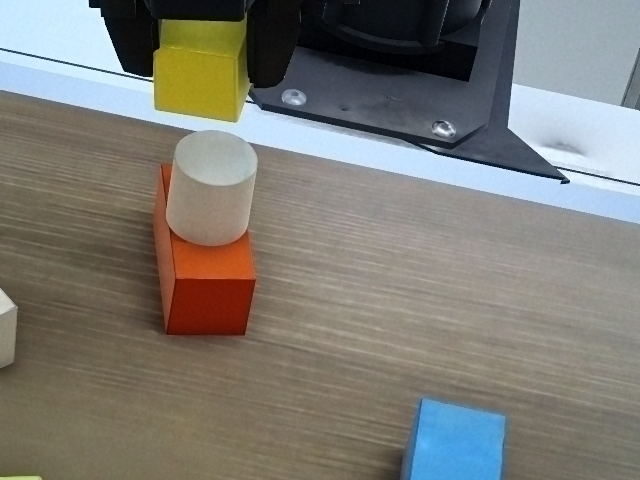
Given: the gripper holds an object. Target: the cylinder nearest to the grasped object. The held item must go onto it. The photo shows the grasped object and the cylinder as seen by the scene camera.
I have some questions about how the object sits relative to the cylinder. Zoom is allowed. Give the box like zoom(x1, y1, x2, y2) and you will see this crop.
zoom(90, 0, 360, 270)
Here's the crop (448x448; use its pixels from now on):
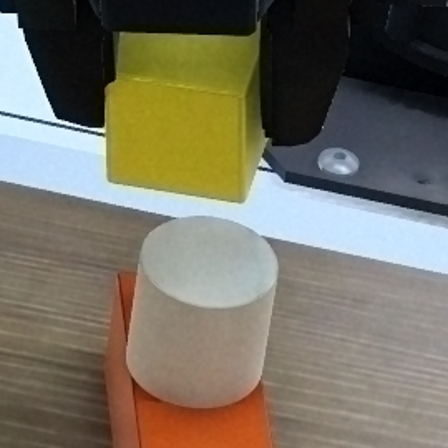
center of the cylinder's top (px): (209, 260)
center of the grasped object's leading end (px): (191, 150)
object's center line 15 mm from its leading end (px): (191, 93)
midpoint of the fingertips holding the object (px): (191, 105)
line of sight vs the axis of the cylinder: 49 degrees
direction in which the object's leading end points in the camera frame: [-0.04, 0.71, 0.70]
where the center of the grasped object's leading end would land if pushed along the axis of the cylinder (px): (177, 247)
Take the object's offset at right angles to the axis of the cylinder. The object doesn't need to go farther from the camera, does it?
No, it doesn't.
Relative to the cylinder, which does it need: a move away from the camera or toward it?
toward
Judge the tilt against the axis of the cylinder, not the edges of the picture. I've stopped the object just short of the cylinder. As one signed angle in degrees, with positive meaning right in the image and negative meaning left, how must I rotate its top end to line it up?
7°
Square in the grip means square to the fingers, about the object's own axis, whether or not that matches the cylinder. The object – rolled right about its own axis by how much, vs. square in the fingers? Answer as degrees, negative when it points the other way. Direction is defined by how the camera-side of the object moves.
-11
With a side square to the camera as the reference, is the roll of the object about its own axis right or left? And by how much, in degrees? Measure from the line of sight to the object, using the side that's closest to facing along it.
14 degrees left
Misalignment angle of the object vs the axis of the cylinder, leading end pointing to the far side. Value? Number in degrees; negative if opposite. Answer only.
2
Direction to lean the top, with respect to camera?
Away from the camera.
